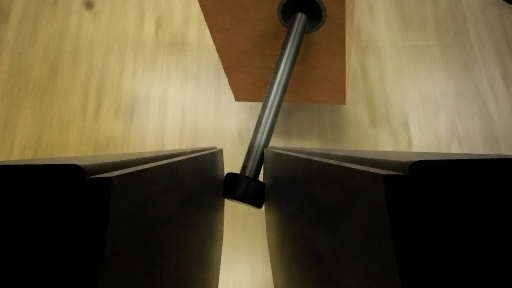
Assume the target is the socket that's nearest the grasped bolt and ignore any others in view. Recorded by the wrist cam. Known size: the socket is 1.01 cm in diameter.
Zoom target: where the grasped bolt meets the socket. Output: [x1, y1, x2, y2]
[240, 0, 380, 140]
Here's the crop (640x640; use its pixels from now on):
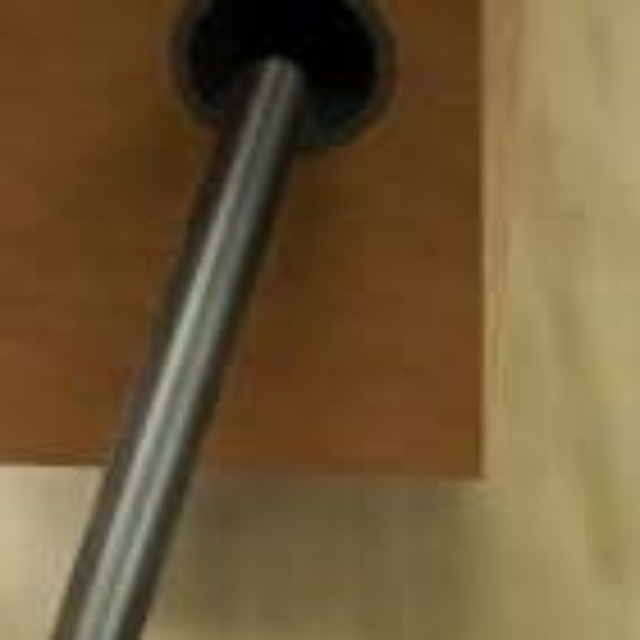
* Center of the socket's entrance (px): x=281, y=65
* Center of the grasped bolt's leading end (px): x=278, y=74
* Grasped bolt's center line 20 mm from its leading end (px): x=169, y=411
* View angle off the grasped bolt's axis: 57°
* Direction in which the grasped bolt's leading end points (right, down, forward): [0.30, -0.93, 0.22]
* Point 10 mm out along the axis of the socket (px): x=252, y=190
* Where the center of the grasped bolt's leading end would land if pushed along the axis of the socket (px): x=282, y=60
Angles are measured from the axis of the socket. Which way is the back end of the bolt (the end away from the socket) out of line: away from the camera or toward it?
Away from the camera
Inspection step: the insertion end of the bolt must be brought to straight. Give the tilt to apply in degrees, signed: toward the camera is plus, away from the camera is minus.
-19°
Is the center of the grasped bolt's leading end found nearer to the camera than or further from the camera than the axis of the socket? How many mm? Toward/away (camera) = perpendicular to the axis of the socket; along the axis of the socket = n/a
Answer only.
Nearer, 0.3 mm
